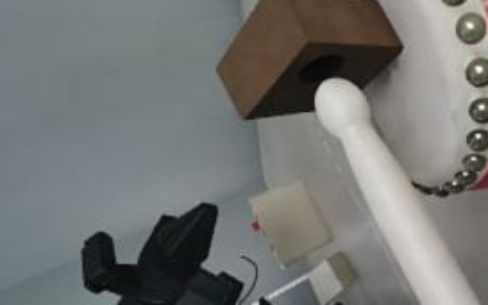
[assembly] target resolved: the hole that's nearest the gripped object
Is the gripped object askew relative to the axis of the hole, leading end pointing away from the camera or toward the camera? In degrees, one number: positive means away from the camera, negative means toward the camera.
1.1
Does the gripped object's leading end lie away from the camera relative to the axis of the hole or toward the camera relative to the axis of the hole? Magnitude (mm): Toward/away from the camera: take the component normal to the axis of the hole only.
Toward, 5 mm
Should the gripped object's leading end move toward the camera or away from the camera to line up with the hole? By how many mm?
Away, 5 mm
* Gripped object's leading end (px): [327, 81]
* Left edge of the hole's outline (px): [298, 80]
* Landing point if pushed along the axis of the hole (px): [317, 62]
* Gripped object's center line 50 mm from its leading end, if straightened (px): [408, 231]
